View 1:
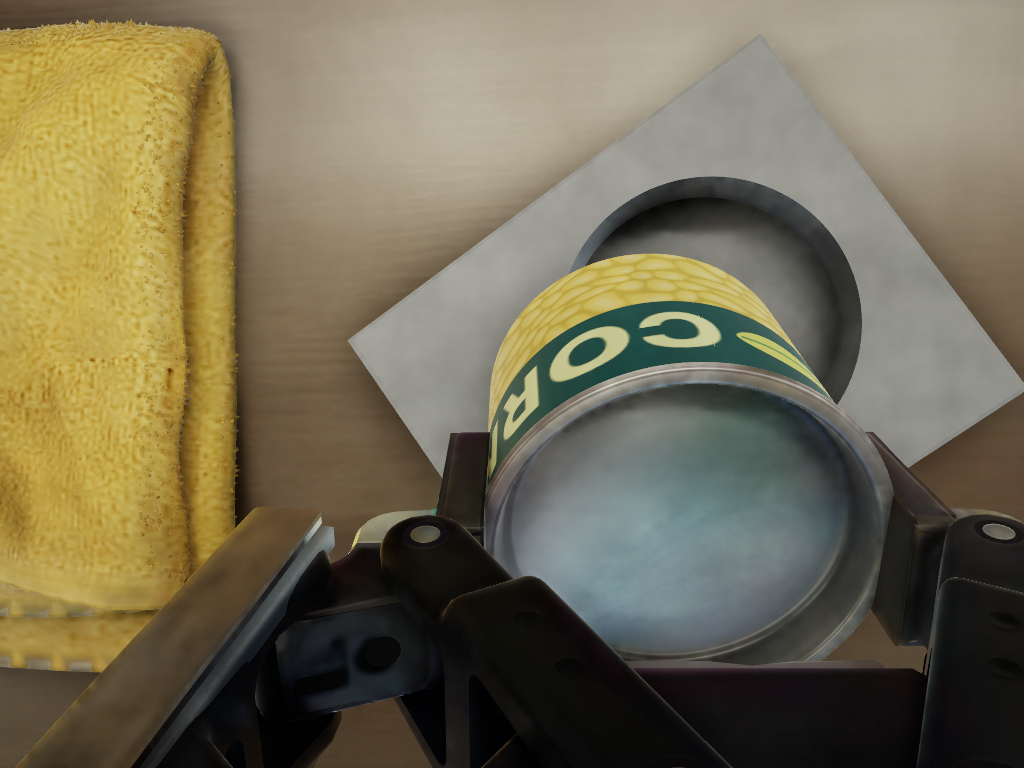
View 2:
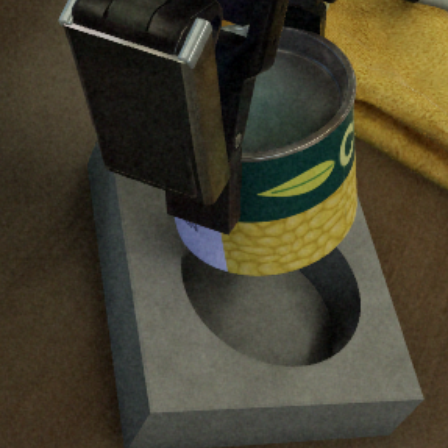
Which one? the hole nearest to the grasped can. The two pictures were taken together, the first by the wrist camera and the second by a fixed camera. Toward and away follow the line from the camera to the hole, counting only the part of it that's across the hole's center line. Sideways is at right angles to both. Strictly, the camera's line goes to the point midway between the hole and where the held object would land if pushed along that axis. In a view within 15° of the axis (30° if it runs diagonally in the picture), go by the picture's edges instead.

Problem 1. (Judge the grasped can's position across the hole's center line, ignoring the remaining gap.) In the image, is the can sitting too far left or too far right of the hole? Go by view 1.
Left
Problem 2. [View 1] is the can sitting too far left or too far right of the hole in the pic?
too far left
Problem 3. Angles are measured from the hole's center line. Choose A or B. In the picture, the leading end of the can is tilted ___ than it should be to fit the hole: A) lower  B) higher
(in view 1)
B
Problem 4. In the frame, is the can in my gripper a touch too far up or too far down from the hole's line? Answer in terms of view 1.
down
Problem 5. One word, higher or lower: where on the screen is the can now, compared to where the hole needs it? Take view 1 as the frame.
lower
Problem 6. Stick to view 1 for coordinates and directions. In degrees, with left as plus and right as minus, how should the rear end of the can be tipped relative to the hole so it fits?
+7°
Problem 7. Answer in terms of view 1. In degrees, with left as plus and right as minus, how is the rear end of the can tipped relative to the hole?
-7°
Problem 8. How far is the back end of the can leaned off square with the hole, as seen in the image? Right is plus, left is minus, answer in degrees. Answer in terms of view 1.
7°
